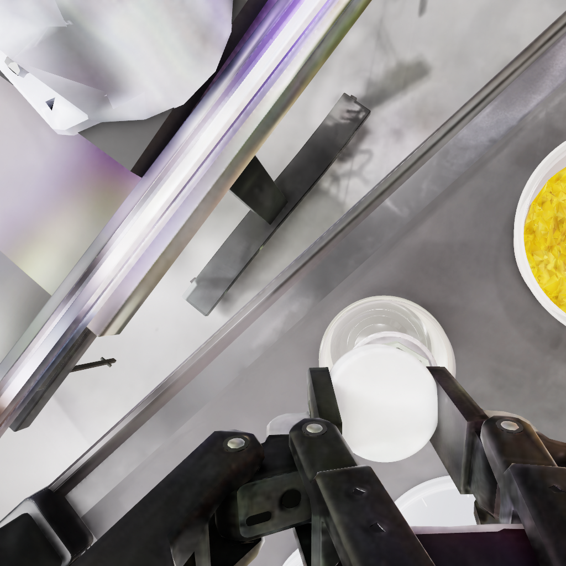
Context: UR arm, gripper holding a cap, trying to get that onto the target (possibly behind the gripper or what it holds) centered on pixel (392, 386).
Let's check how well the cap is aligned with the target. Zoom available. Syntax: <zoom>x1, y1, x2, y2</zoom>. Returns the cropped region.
<zoom>310, 270, 530, 490</zoom>
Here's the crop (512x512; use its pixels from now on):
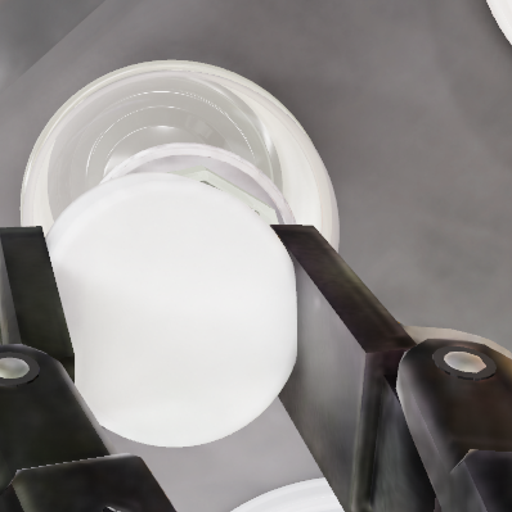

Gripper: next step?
Swing the cap's tail end 8.2 degrees left and 2.0 degrees toward the bottom of the picture, pivoting on its leading end. Shift the cap 6 mm right and 3 mm toward the top of the picture. Then guide it straight on.

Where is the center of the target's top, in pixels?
x=192, y=270

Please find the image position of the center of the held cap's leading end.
x=153, y=295

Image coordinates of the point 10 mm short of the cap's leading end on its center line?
x=167, y=307

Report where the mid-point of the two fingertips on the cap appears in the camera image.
x=148, y=285

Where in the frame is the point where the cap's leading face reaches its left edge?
x=30, y=294

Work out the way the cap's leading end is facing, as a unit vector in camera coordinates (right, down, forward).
[0.01, 0.08, 1.00]

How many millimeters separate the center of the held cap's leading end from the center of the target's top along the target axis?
Hard to tell when looking along the axis: probably 0 to 14 mm. A look from the side would settle it.

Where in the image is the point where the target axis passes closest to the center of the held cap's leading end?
x=195, y=278

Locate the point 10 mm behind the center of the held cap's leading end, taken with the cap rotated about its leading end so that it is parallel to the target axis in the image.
x=156, y=309

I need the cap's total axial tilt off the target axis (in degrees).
8.4 degrees
